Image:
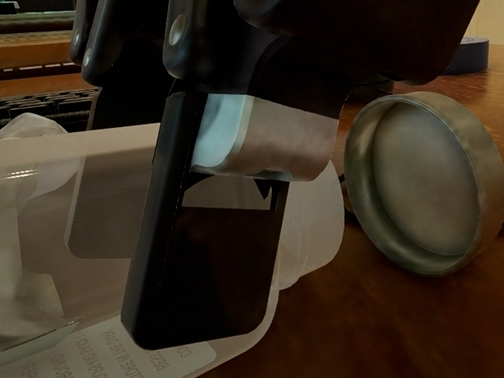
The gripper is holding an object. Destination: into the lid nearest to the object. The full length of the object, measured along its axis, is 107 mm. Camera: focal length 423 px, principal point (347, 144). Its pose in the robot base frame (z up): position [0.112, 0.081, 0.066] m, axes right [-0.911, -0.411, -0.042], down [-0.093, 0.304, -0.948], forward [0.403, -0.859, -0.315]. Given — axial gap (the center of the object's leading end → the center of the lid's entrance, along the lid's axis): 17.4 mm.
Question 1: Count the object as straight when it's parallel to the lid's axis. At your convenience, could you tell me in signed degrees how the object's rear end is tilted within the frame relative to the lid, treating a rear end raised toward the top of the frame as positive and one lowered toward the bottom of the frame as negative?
+3°
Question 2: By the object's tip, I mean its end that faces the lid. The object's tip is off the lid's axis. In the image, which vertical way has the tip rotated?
Down
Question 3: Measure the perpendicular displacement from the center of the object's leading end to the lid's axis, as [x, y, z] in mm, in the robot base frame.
[-17.1, 8.2, 2.9]
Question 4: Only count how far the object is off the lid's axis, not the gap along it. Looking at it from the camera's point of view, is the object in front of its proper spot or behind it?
behind
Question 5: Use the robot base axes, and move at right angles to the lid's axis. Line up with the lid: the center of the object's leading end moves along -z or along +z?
+z
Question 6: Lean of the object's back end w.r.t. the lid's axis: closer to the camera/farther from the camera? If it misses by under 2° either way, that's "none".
Closer
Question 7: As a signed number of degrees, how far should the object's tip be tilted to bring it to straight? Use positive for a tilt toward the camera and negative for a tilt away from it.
+2°
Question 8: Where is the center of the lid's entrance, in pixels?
(402, 187)
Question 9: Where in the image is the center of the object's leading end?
(299, 196)
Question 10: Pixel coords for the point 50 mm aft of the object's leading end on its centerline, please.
(65, 261)
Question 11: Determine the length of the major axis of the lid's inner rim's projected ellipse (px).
177 px
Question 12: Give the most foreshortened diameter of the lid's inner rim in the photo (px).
120 px
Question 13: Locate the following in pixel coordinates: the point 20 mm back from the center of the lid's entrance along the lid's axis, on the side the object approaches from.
(337, 214)
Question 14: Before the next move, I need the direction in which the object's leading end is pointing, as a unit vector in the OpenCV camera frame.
[0.76, -0.16, 0.63]
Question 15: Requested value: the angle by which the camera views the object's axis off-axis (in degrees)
59°
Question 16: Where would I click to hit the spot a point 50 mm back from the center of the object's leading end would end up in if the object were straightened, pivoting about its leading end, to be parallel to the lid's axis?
(68, 278)
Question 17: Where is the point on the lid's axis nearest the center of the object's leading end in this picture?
(347, 210)
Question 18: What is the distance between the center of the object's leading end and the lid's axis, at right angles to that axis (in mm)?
19.2 mm
